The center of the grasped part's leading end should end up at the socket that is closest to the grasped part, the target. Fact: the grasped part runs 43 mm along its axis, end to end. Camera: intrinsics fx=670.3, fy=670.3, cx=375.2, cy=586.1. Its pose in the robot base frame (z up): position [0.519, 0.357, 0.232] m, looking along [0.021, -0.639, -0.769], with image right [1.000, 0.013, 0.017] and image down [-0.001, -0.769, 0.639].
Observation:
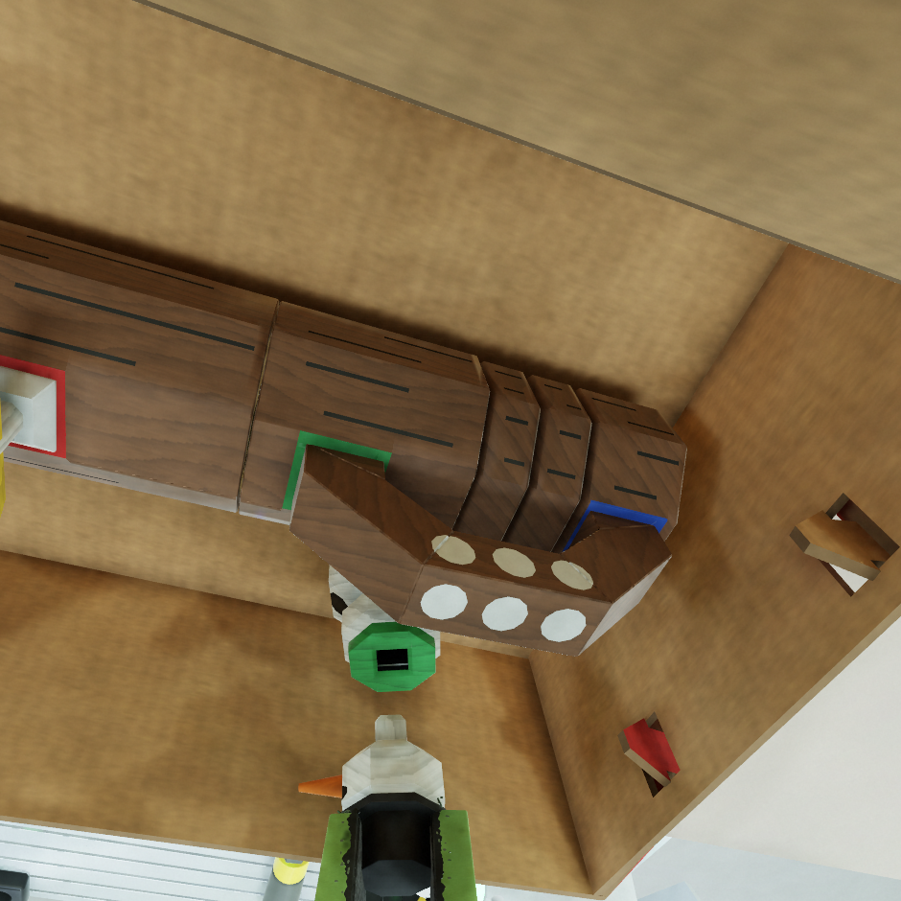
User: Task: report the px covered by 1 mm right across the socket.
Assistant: 3.4
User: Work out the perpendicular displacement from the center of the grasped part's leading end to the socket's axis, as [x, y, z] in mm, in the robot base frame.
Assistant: [1.3, 0.4, 0.0]
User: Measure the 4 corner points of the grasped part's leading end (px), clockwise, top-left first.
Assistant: (377, 713), (402, 712), (403, 728), (378, 728)
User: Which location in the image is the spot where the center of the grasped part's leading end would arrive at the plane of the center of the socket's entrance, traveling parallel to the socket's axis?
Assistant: (388, 664)
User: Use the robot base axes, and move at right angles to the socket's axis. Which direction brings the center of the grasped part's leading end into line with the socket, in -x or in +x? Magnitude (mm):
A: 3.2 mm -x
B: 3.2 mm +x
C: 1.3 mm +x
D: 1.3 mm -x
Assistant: C
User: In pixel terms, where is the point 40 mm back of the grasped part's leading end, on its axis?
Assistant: (395, 865)
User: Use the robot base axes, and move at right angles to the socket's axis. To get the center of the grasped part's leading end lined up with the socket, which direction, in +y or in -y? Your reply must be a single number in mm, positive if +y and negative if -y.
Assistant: +0.4
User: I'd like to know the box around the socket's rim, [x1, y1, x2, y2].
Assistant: [373, 649, 410, 676]
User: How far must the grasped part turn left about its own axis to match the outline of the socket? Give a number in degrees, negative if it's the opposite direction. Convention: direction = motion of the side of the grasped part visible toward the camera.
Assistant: +1
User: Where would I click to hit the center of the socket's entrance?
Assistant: (392, 663)
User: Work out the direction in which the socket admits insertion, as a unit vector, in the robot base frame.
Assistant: [0.00, 0.00, -1.00]
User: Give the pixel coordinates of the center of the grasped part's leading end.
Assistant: (390, 720)
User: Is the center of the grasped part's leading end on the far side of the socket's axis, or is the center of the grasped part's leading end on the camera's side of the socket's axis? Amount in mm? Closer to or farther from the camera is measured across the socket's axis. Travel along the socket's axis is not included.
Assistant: Far side, 0.4 mm
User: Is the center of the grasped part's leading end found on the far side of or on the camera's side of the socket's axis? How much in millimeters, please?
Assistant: Far side, 0.4 mm
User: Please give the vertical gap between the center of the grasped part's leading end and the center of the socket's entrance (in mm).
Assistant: 20.7 mm
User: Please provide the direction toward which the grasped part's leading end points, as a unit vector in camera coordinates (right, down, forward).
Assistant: [-0.01, -0.65, 0.76]
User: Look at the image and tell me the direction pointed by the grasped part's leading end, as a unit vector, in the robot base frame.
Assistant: [0.01, 0.02, -1.00]
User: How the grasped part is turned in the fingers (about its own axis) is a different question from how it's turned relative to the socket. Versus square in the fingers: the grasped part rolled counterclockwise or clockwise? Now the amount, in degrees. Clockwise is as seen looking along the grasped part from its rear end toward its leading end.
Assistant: 0°
